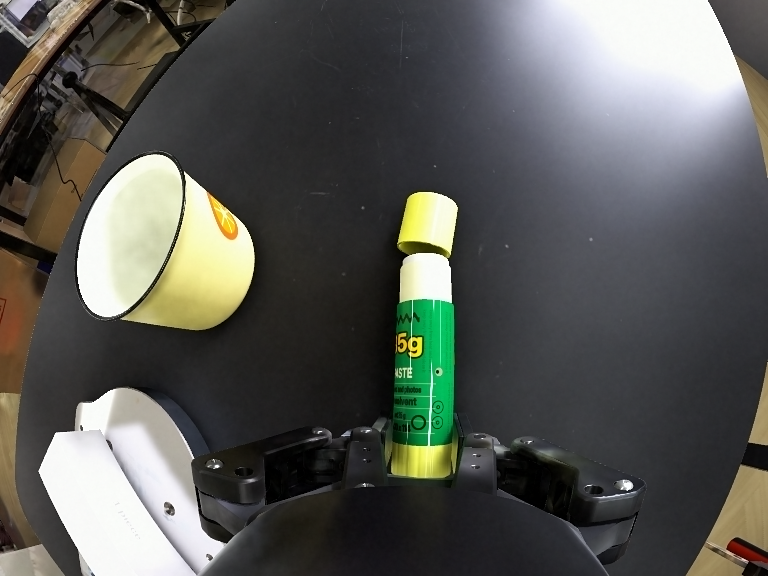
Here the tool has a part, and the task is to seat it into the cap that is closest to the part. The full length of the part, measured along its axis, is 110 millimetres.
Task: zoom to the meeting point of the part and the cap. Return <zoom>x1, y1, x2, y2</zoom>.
<zoom>300, 240, 540, 480</zoom>
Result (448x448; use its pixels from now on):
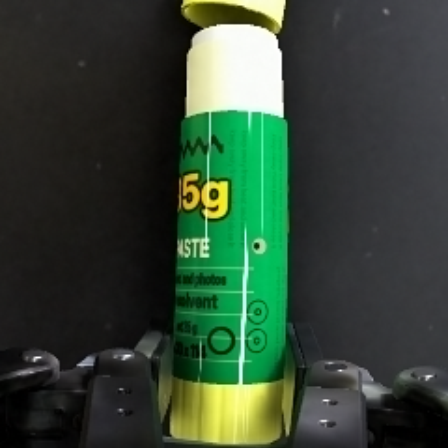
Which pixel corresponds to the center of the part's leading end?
(234, 39)
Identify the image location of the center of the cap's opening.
(230, 20)
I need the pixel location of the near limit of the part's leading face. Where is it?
(237, 22)
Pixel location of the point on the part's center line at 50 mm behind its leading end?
(233, 213)
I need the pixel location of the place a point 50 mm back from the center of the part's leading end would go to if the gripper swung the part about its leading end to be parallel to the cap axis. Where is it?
(199, 211)
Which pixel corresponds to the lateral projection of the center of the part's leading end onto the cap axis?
(226, 41)
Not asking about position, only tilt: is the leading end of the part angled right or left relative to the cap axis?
Left
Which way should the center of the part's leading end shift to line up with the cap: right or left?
Left
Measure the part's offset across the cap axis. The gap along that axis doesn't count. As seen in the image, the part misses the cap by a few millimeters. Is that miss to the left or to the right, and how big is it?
To the right, 2.2 mm
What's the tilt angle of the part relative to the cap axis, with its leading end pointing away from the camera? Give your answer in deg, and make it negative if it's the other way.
5.8
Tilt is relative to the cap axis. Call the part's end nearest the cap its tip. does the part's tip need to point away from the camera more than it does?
no
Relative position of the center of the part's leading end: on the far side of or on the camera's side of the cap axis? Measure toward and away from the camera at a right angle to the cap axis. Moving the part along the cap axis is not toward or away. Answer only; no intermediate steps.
Camera's side
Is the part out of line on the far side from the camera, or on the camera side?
On the camera side, 3.6 mm.
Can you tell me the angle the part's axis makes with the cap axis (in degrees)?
11.8 degrees
